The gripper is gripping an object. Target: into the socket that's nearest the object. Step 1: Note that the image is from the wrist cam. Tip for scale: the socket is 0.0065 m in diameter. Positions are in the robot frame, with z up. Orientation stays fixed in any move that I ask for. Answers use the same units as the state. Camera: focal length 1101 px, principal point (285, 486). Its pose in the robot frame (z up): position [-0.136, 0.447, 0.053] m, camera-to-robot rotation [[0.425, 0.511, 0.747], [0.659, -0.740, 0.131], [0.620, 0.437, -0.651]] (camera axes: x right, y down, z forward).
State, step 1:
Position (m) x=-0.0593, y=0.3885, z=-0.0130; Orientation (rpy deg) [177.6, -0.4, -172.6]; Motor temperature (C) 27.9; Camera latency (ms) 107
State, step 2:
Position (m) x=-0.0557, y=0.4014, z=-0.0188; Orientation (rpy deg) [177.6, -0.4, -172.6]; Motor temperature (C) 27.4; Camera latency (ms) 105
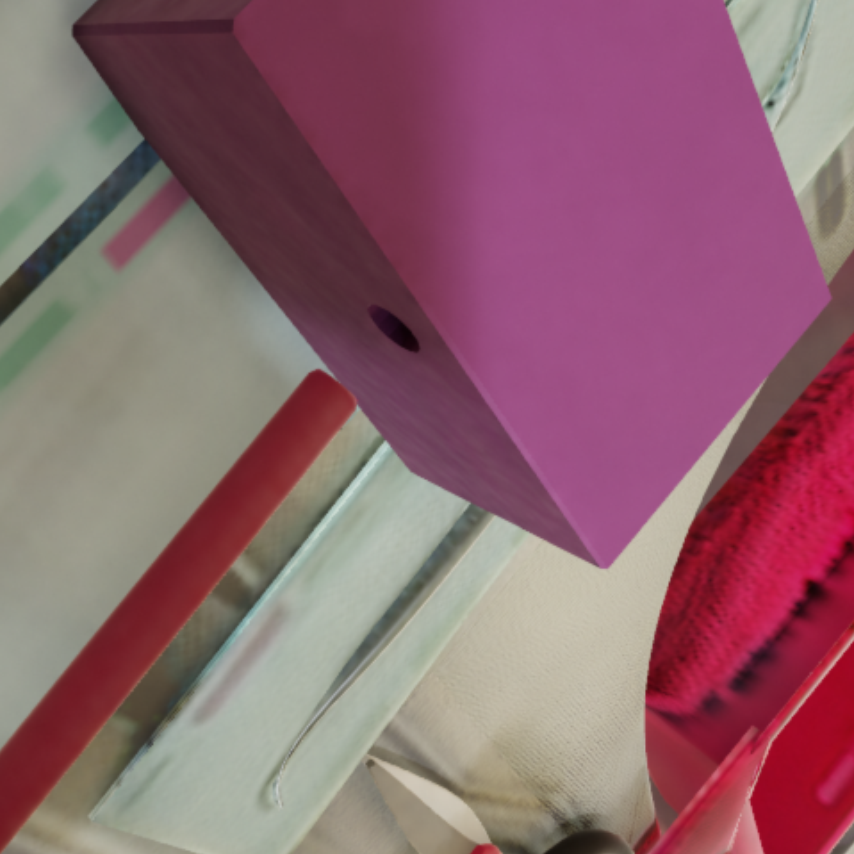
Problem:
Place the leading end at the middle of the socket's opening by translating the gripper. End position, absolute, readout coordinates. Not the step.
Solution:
x=-0.0532, y=0.4097, z=-0.0206
